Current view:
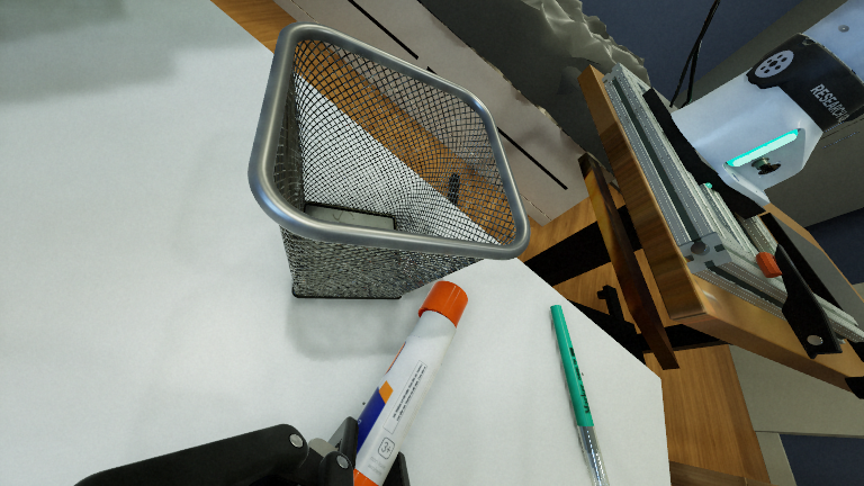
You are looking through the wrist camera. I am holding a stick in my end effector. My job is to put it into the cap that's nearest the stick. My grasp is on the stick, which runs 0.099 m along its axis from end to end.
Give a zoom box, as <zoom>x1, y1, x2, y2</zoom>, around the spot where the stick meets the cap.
<zoom>320, 246, 560, 486</zoom>
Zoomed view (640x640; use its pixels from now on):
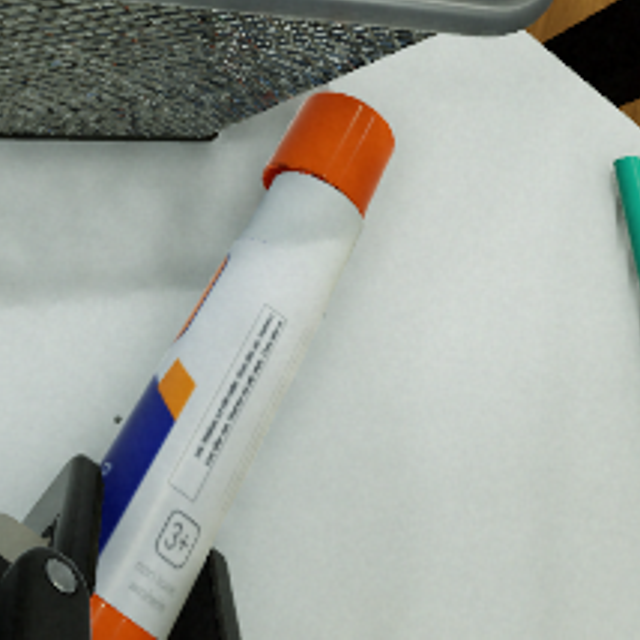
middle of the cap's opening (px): (309, 200)
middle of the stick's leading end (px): (317, 205)
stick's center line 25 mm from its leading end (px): (268, 296)
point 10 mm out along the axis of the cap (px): (292, 234)
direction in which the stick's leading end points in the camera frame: [0.46, -0.62, 0.63]
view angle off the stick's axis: 64 degrees
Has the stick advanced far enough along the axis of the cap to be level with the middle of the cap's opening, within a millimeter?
yes
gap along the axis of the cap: 0.6 mm
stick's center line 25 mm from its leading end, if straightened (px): (270, 297)
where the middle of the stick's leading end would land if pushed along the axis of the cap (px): (318, 203)
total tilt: 2 degrees
